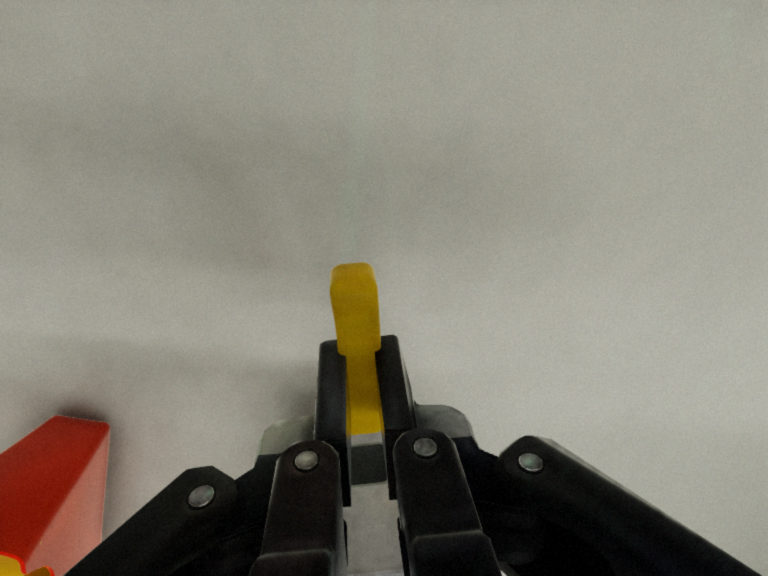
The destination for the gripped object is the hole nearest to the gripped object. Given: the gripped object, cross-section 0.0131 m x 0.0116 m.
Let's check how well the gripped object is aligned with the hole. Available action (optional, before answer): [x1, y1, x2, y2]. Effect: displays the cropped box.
[190, 226, 540, 576]
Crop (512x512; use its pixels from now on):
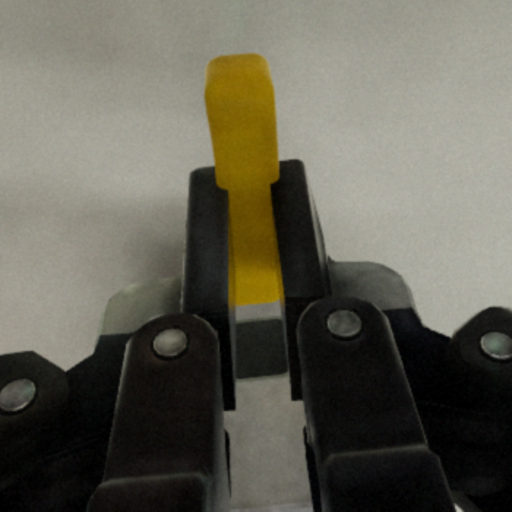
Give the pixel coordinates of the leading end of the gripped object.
x=255, y=287
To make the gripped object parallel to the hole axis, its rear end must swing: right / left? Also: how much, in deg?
Right, 1 degree
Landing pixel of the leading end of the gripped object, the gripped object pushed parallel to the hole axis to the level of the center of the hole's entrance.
x=260, y=370
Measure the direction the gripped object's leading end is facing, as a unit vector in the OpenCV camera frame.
[0.04, 0.84, 0.54]
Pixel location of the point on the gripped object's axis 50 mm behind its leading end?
x=236, y=77
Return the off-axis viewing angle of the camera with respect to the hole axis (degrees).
41 degrees
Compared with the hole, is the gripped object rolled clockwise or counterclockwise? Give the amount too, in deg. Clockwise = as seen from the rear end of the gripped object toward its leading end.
Clockwise, 2 degrees
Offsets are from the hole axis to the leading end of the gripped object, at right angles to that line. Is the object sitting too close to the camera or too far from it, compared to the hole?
Too close
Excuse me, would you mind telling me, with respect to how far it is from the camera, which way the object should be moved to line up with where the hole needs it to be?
Farther from the camera
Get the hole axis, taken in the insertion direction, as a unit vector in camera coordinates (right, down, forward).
[0.03, 0.87, 0.50]
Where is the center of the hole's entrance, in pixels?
x=258, y=347
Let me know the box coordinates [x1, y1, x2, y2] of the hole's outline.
[226, 318, 294, 380]
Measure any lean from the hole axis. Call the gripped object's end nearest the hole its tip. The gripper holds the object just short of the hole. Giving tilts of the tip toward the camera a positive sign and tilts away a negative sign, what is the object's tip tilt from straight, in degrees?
-3°
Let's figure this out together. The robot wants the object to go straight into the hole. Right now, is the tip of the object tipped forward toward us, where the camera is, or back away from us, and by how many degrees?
Back away from us, 3 degrees.
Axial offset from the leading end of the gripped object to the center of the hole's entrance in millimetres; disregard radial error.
24.9 mm
